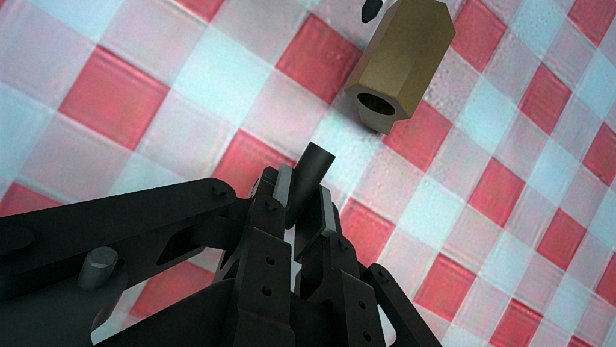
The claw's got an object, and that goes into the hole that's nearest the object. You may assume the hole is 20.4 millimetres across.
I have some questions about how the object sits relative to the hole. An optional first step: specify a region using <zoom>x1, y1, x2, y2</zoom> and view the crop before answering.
<zoom>220, 0, 470, 250</zoom>
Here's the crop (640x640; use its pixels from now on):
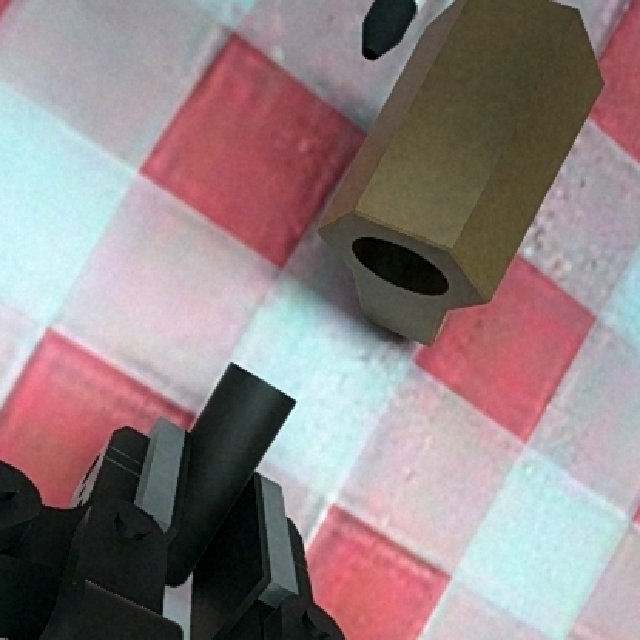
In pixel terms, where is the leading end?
(263, 381)
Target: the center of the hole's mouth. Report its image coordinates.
(399, 267)
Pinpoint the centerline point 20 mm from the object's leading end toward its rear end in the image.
(210, 470)
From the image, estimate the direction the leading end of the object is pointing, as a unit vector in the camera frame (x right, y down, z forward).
[0.51, -0.86, -0.07]
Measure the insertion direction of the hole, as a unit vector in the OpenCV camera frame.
[0.47, -0.88, 0.04]
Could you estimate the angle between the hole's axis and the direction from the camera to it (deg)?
70
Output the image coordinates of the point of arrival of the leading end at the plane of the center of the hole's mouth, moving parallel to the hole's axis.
(342, 235)
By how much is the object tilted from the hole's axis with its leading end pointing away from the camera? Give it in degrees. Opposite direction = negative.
-6
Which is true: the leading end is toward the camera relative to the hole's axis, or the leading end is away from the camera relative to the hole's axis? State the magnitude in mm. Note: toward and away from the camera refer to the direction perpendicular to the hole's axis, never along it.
1.1 mm toward
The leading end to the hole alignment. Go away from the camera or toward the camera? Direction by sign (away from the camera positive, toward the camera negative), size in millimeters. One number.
1.1
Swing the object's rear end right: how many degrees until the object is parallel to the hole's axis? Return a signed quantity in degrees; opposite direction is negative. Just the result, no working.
3
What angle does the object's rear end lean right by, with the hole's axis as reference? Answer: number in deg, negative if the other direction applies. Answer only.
-3
